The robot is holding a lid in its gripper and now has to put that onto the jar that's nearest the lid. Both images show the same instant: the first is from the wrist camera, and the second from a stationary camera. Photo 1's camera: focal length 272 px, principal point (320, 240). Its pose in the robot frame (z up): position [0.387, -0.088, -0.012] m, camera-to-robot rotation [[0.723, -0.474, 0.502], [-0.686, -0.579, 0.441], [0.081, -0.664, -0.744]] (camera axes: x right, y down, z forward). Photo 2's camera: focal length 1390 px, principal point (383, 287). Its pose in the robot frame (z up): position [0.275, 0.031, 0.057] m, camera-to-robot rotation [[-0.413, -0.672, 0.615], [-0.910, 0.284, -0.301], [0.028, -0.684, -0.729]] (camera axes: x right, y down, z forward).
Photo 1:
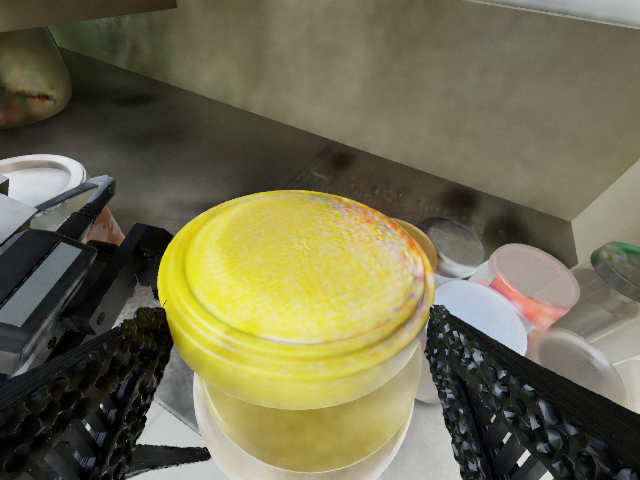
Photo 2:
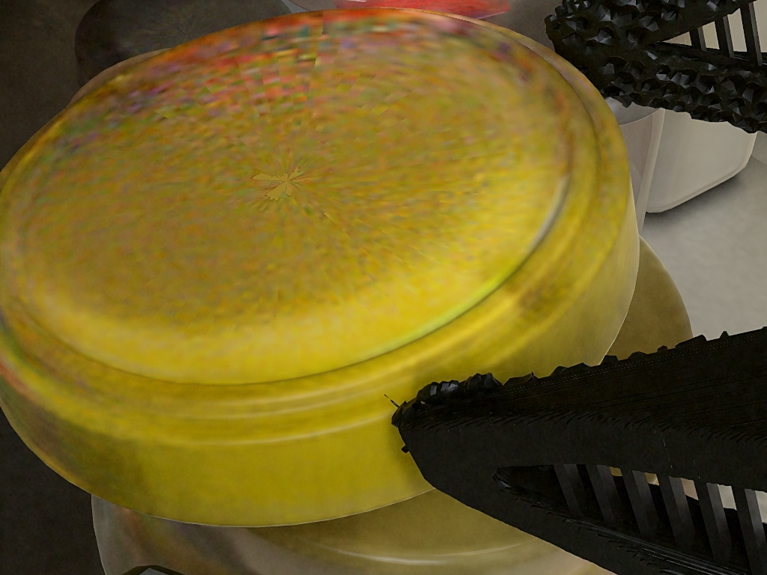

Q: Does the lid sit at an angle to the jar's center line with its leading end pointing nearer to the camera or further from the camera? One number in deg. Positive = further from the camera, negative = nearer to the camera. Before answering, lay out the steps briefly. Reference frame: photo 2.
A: Leading end at (309, 266)
20 mm back along its center line: (286, 180)
If it were straight, that would be at (308, 185)
The difference has a component of 6.0 px further from the camera
At about 3.95 px/mm, that's 6.0 / 3.95 = 1.5 mm
Its upper end leans asin(1.5 / 20) = 4° that way, so its leading end points nearer to the camera
So: -4
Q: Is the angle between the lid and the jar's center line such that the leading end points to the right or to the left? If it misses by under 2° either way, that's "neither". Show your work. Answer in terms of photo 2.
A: Leading end at (309, 266)
20 mm back along its center line: (286, 180)
If it were straight, that would be at (308, 185)
The difference has a component of 21.7 px to the left
At about 5.83 px/mm, that's 21.7 / 5.83 = 3.7 mm
Its upper end leans asin(3.7 / 20) = 11° that way, so its leading end points to the right
So: Right
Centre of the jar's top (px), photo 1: (310, 324)
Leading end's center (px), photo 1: (301, 278)
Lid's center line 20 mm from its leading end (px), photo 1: (303, 246)
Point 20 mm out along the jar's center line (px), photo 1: (313, 304)
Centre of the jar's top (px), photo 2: (405, 320)
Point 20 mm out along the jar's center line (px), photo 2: (410, 246)
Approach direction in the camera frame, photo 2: [-0.03, 0.68, 0.73]
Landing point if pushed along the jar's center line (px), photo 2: (310, 318)
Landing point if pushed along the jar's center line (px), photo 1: (300, 293)
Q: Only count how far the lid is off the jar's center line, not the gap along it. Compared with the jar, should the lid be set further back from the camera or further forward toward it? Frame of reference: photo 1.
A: Further forward
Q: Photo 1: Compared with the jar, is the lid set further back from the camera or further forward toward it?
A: Further back
